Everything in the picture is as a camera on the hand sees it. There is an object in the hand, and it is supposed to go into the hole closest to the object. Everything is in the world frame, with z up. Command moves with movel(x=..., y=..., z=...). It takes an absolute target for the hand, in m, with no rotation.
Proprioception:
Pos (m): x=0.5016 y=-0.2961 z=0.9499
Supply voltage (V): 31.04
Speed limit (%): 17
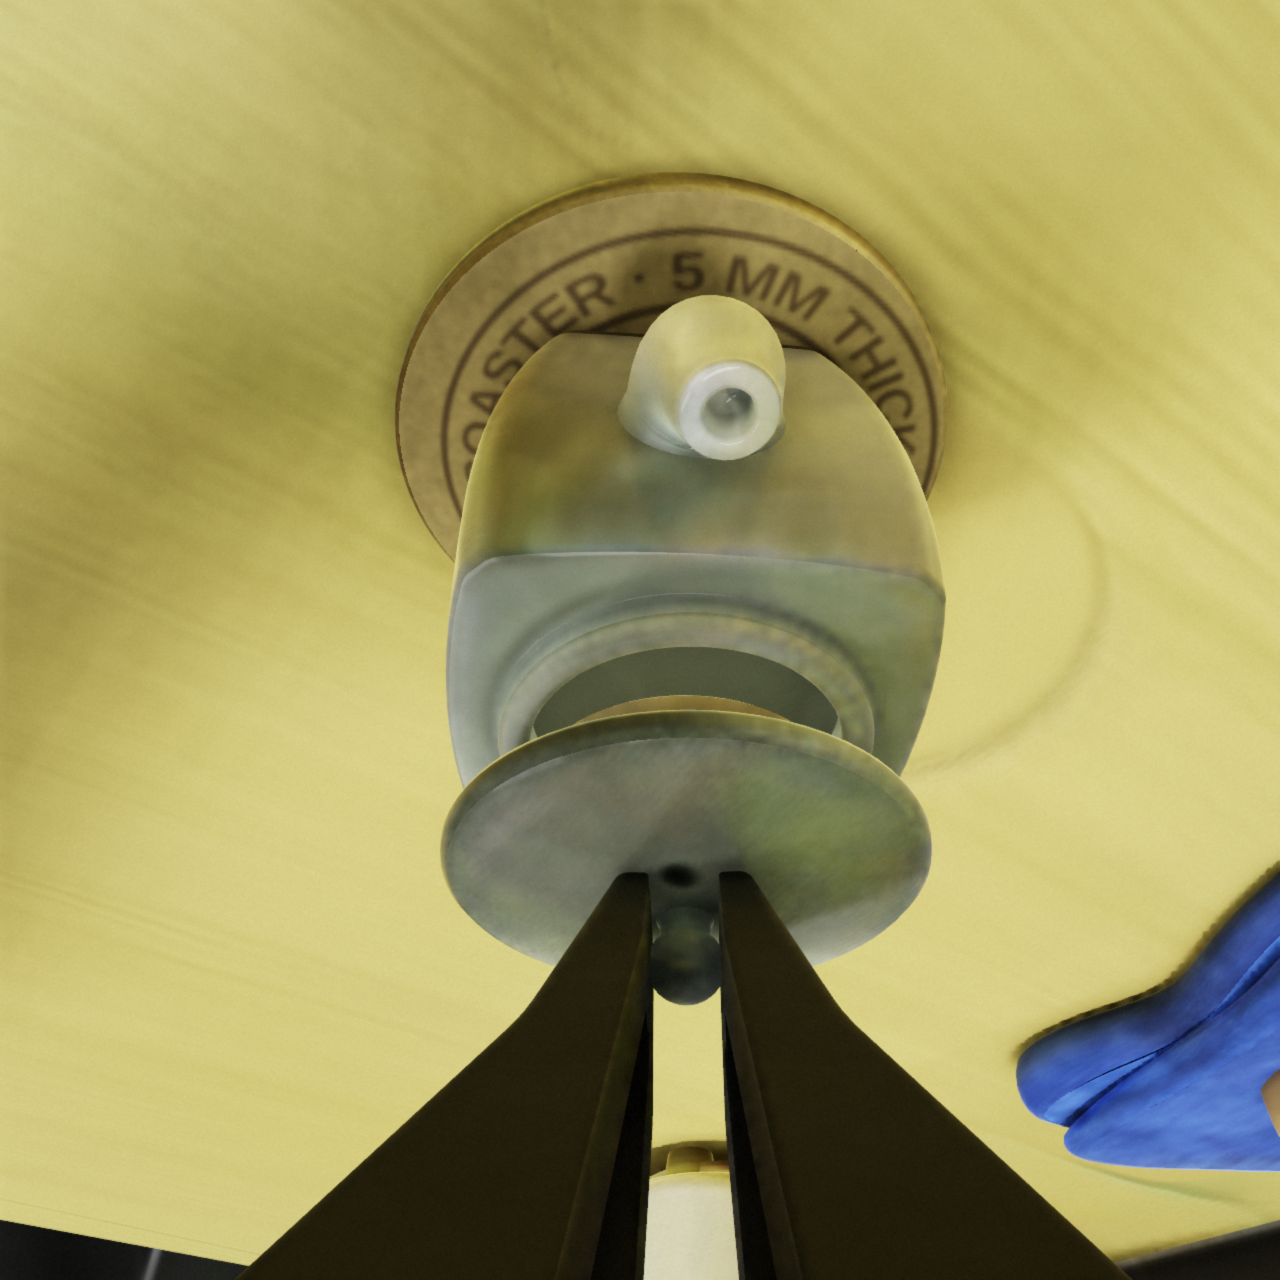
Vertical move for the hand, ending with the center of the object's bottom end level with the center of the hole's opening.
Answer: movel(x=0.5016, y=-0.2961, z=0.9432)
